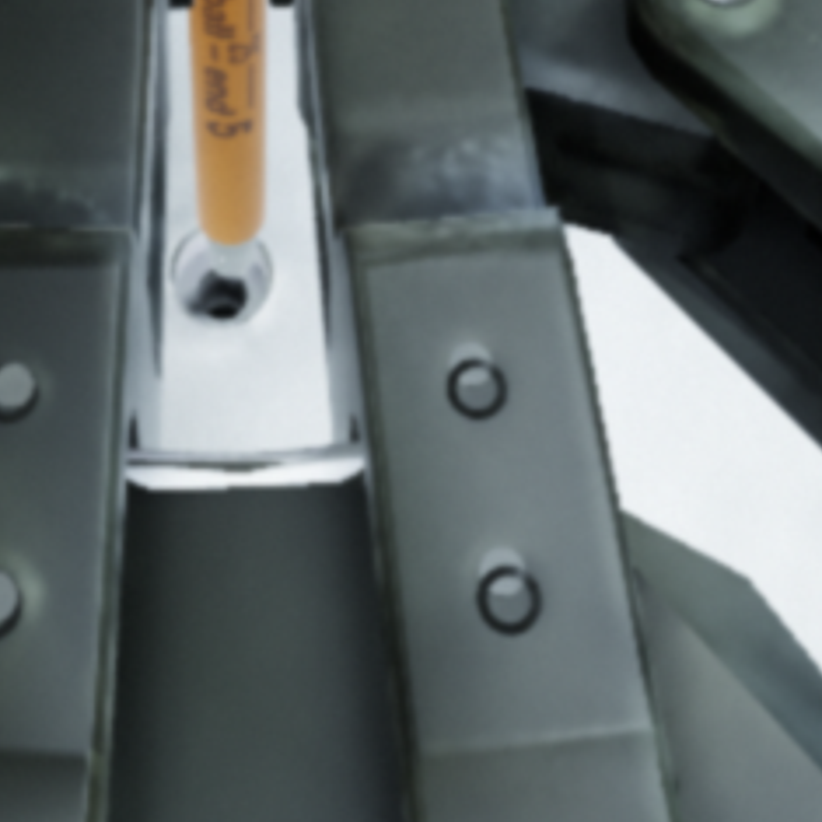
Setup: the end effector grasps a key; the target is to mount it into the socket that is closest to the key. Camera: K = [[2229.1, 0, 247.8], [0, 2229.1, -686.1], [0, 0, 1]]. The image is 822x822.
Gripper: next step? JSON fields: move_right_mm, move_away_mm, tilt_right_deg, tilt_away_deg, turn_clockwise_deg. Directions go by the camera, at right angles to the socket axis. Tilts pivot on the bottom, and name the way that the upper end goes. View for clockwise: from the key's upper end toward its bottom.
{"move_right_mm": -1.4, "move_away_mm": 9.9, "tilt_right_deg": -1, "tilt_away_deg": -5, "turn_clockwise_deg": 0}
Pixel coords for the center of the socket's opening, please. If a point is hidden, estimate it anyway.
(220, 274)
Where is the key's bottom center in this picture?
(231, 260)
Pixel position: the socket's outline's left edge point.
(173, 277)
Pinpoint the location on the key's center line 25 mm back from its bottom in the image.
(229, 148)
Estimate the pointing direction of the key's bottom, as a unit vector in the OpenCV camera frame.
[0.01, 0.75, 0.66]
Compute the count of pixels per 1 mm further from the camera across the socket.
8.2
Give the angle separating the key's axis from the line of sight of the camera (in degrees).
26
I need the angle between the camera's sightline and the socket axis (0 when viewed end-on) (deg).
20
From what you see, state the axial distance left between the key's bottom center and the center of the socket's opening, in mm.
31
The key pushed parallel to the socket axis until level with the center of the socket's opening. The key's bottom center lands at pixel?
(236, 355)
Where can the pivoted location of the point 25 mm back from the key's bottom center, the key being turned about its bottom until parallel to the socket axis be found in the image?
(227, 170)
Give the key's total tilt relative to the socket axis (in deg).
5
